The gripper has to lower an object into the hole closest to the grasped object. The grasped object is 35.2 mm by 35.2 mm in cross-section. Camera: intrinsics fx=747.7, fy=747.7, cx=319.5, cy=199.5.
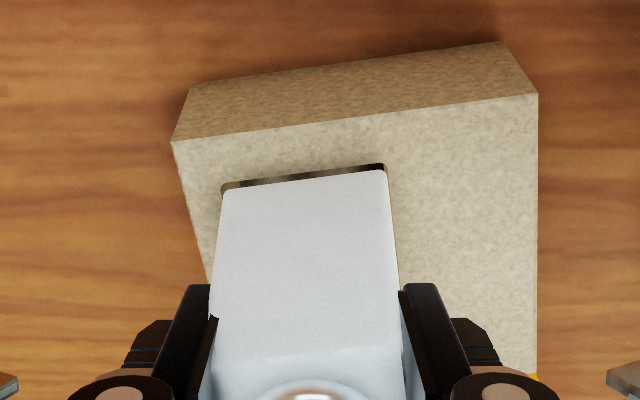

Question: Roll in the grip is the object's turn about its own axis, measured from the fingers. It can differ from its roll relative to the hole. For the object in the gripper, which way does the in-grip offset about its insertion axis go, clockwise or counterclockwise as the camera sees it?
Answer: counterclockwise

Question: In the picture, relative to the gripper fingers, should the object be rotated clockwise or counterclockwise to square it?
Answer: It should be rotated clockwise.

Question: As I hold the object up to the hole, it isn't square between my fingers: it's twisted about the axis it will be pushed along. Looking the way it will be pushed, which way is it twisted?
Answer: Counterclockwise

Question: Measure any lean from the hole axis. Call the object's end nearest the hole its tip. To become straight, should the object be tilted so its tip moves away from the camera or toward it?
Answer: It should be tilted so its tip moves toward the camera.

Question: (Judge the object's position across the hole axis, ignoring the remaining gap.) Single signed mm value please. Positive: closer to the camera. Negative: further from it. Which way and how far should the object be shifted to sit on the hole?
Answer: -2

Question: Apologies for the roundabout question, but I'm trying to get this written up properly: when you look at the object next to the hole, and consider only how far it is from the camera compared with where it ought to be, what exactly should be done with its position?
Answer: Move it farther from the camera

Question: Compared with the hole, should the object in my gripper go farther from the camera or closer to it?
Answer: It should go farther from the camera.
